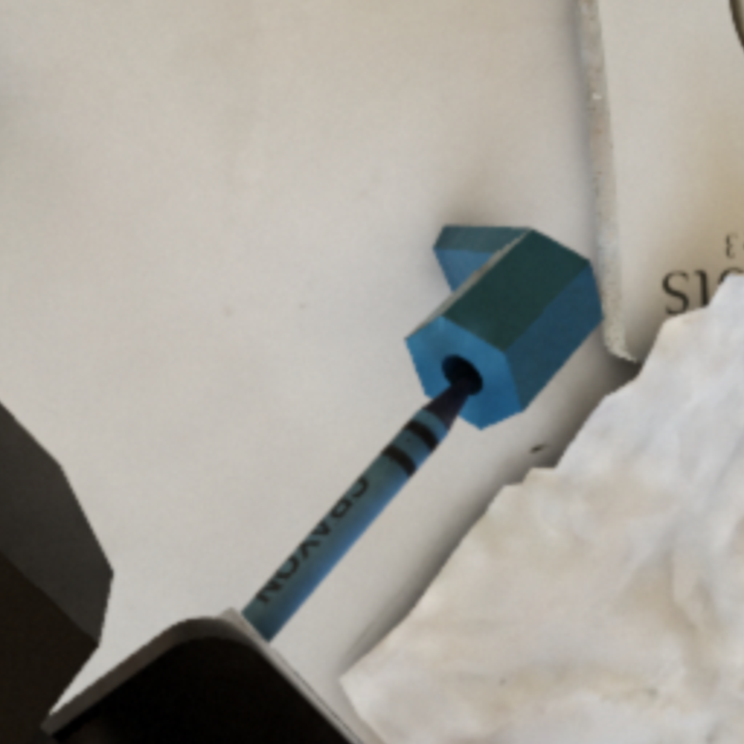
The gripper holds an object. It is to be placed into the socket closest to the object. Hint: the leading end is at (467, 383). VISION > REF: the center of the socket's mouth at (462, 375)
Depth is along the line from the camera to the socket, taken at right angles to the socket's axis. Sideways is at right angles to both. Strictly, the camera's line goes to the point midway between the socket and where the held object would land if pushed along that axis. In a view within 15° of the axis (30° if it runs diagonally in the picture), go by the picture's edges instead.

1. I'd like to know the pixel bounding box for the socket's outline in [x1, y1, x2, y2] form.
[441, 355, 482, 395]
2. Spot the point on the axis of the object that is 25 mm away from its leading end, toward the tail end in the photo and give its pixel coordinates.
(394, 467)
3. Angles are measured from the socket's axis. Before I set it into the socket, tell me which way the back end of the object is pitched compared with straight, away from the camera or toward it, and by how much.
Away from the camera by 9°
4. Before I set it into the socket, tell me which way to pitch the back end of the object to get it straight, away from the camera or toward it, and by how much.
Toward the camera by 9°
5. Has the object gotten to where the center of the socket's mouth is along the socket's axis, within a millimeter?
yes
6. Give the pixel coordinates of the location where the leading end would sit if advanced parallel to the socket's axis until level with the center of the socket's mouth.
(468, 381)
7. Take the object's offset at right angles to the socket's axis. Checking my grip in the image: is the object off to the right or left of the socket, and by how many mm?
Right, 1.9 mm
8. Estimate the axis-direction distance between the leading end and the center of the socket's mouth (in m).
0.0004
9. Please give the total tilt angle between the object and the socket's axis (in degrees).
9
